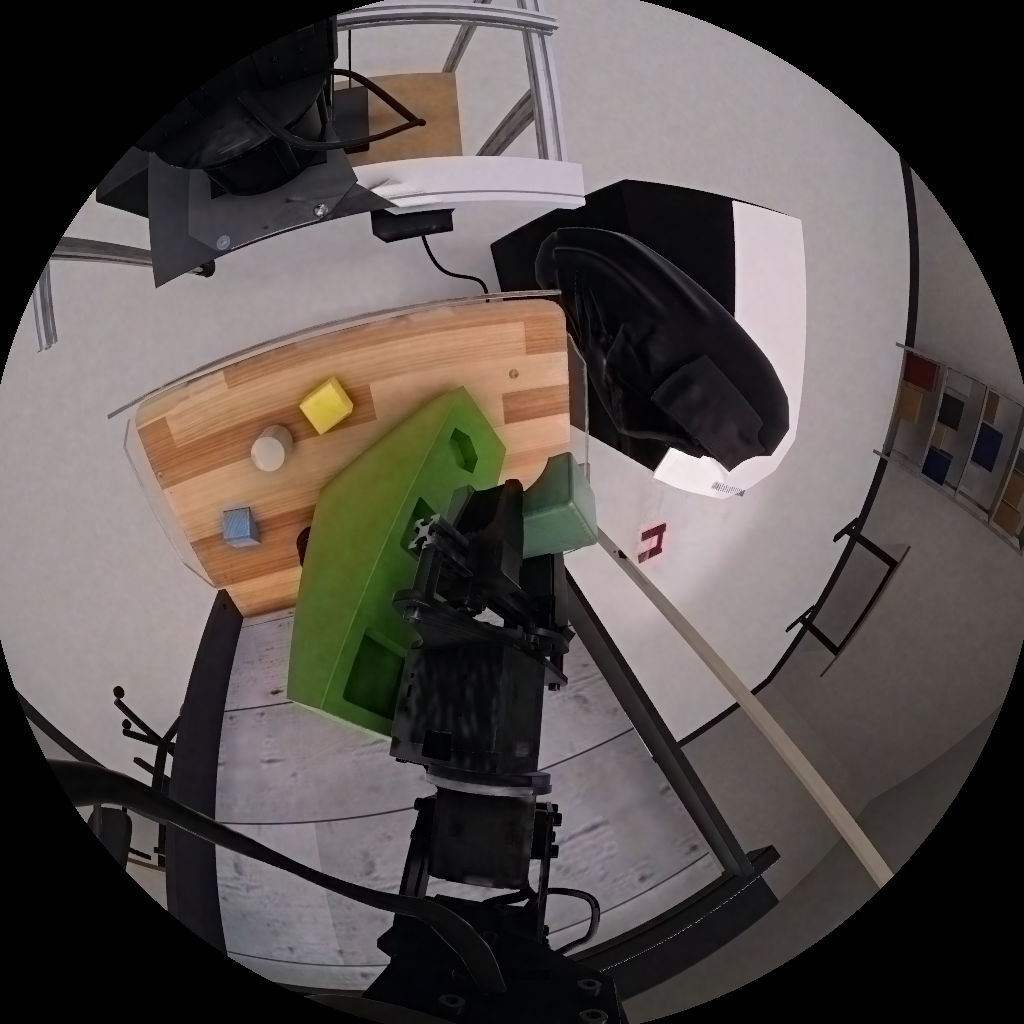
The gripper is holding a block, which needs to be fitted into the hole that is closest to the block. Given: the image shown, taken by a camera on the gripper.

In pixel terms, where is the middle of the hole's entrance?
(430, 539)

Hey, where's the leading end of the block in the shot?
(463, 530)

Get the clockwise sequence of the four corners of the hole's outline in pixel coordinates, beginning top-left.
(419, 495), (456, 534), (441, 583), (398, 544)

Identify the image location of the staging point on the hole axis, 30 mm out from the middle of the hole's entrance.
(475, 527)

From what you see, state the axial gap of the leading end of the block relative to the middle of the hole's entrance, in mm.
26

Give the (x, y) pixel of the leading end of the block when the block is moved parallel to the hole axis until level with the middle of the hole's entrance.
(424, 540)

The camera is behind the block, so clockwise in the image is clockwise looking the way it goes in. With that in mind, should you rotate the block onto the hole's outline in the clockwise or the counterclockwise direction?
Rotate it in the clockwise direction.

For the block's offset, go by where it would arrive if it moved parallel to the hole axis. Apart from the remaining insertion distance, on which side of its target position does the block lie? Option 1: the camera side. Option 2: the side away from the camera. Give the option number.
1

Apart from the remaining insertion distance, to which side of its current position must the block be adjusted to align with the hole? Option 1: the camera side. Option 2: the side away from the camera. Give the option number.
2
